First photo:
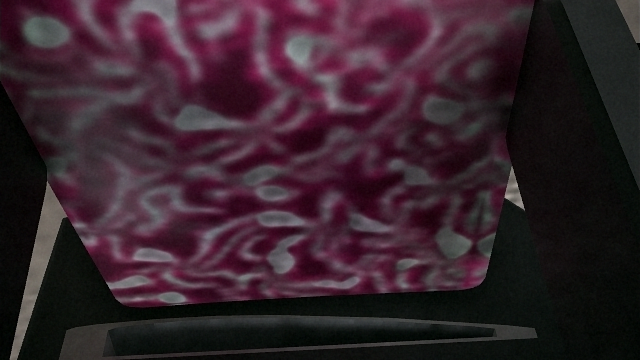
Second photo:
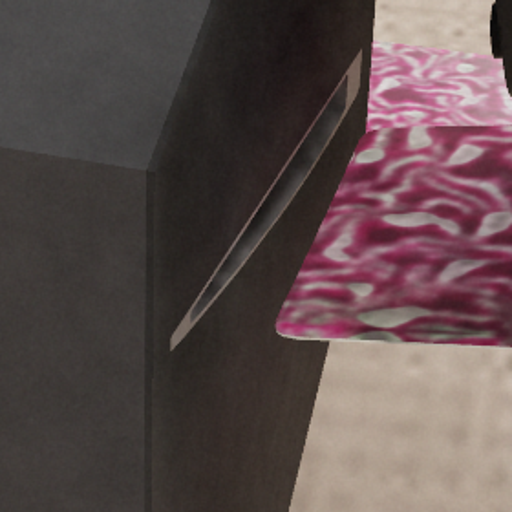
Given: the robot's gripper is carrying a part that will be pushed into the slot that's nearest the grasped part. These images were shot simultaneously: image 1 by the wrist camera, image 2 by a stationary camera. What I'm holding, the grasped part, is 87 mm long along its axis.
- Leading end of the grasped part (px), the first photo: (301, 297)
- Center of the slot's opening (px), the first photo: (303, 330)
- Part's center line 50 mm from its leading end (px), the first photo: (265, 58)
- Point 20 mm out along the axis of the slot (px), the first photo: (304, 251)
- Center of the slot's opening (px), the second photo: (275, 203)
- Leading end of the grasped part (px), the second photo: (320, 225)
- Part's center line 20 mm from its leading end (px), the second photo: (480, 229)
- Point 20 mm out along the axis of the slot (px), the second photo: (430, 229)
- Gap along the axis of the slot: 6 mm
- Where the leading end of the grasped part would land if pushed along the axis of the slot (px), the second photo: (275, 217)
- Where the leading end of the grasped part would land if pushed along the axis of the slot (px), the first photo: (300, 319)
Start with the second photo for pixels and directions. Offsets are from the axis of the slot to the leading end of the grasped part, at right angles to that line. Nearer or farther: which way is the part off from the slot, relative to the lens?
Farther
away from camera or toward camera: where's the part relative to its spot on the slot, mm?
away from camera, 1 mm
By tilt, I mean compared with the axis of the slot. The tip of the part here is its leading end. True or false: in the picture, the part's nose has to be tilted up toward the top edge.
True
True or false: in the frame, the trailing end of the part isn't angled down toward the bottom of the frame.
True
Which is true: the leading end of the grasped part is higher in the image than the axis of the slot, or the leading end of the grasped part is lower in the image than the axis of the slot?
Lower
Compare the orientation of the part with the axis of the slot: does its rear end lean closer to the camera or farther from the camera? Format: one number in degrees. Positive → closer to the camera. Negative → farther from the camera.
-1
